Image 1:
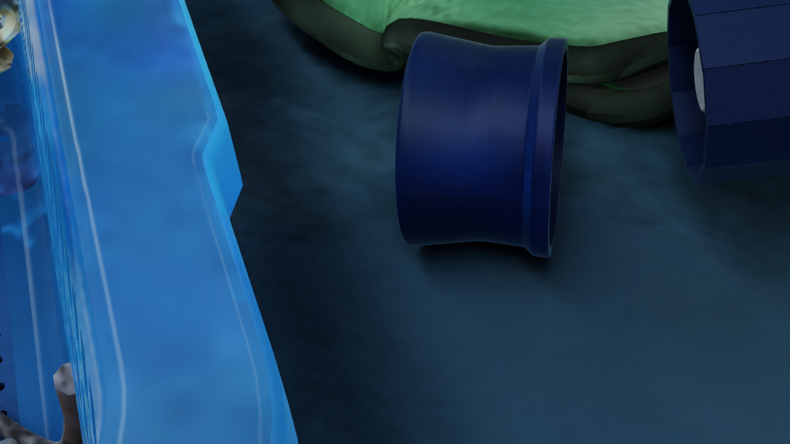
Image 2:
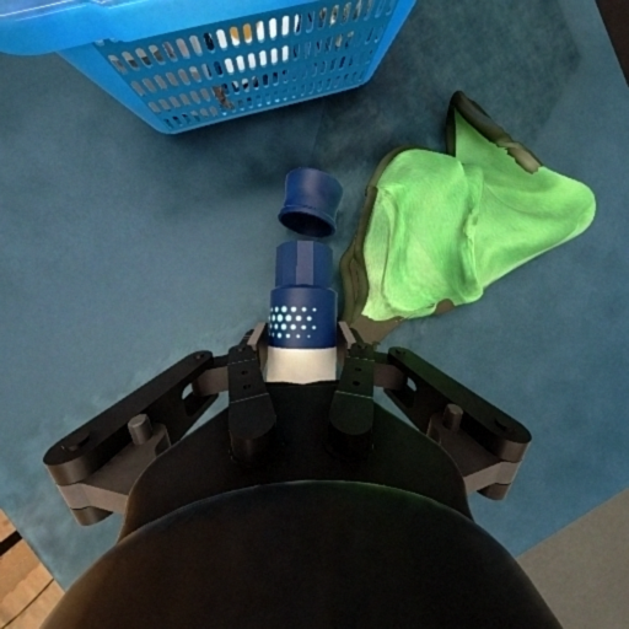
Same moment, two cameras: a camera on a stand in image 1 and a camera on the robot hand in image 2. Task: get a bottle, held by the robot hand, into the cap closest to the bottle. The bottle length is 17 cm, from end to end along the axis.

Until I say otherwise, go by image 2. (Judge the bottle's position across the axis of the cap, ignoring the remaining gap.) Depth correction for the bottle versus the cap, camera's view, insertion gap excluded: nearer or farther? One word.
farther
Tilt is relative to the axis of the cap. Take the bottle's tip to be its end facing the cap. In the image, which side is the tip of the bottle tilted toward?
Left
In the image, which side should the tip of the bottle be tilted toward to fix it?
Right
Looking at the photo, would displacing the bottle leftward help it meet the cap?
Yes
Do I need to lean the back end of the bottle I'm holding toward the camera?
No.
